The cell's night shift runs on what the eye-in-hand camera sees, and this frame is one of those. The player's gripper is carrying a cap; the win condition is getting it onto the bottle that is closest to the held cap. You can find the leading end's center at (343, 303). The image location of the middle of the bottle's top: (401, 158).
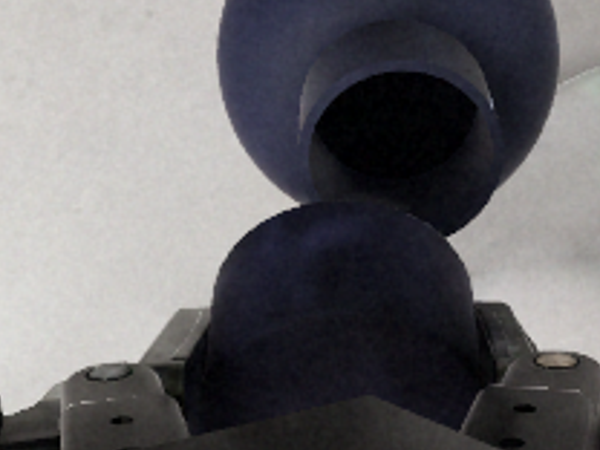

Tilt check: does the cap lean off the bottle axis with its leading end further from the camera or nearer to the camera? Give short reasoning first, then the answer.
Leading end at (343, 303)
20 mm back along its center line: (343, 388)
If it were straight, that would be at (345, 374)
The difference has a component of 15.1 px further from the camera
At about 5.42 px/mm, that's 15.1 / 5.42 = 2.8 mm
Its rear end leans asin(2.8 / 20) = 8° that way, so its leading end points nearer to the camera
Answer: Nearer
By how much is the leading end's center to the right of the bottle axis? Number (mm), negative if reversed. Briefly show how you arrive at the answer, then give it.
Leading end at (343, 303), bottle at (401, 158)
Gap along the axis ≈ 24.7 mm
Pushed straight on, it lands at (341, 231)
Its miss has a component of 64.3 px to the left
Scale that way ≈ 5.57 px/mm
Offset = 64.3 / 5.57 = 11.5 mm
Answer: -11.5
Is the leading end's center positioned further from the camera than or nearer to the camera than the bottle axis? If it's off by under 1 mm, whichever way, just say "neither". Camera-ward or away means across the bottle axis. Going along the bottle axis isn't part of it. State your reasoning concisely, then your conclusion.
Leading end at (343, 303), bottle at (401, 158)
Gap along the axis ≈ 24.7 mm
Pushed straight on, it lands at (341, 231)
Its miss has a component of 68.4 px further from the camera
Scale that way ≈ 4.99 px/mm
Offset = 68.4 / 4.99 = 13.7 mm
Answer: Further
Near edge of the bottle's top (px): (395, 58)
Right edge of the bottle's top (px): (505, 151)
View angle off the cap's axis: 40 degrees
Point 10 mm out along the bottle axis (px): (404, 183)
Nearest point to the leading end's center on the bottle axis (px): (409, 224)
